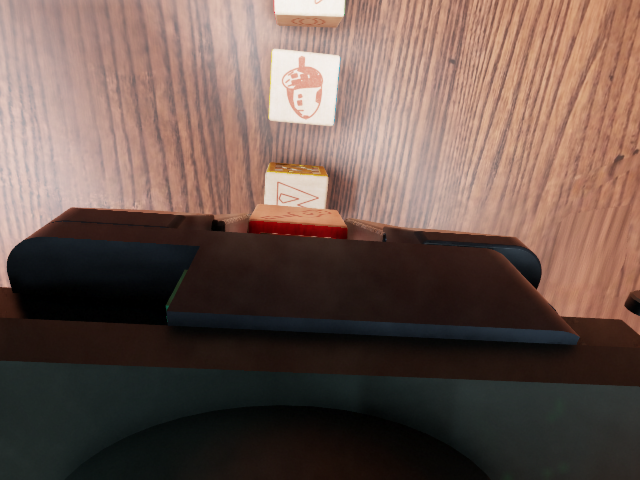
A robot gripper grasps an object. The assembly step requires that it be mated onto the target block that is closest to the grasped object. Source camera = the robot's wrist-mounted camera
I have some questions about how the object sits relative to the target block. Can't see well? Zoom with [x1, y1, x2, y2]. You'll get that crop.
[210, 130, 400, 320]
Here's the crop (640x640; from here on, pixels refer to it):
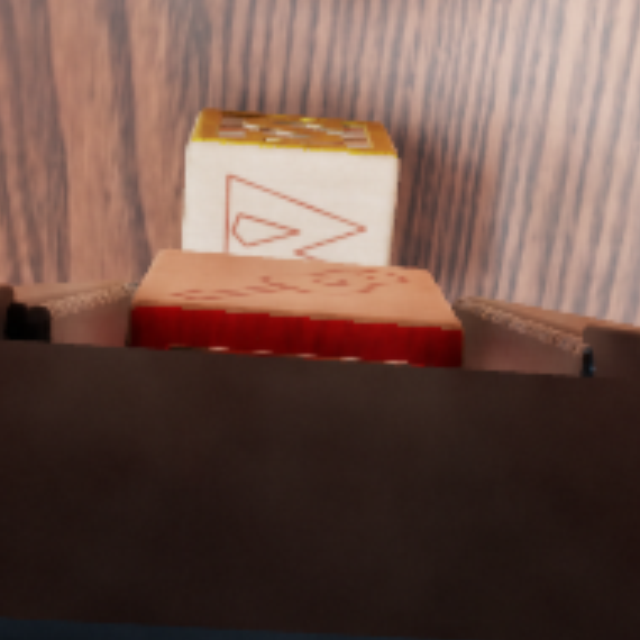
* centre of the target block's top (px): (287, 251)
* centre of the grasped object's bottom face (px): (285, 390)
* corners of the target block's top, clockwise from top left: (186, 137), (402, 154), (382, 357), (177, 344)
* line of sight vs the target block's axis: 14°
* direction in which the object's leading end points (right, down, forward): [-0.06, -0.24, 0.97]
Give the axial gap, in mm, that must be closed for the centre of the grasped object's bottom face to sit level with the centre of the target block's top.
Unclear when looking along the axis: probably 40 to 61 mm. A side view would settle it.
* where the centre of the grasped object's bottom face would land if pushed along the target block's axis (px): (284, 276)
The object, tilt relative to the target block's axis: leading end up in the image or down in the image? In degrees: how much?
5° down
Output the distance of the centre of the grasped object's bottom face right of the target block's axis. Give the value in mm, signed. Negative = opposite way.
-0.5
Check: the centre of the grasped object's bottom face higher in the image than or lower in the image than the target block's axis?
lower
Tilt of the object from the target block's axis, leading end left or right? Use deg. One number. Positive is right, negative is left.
0
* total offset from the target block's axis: 3.7 mm
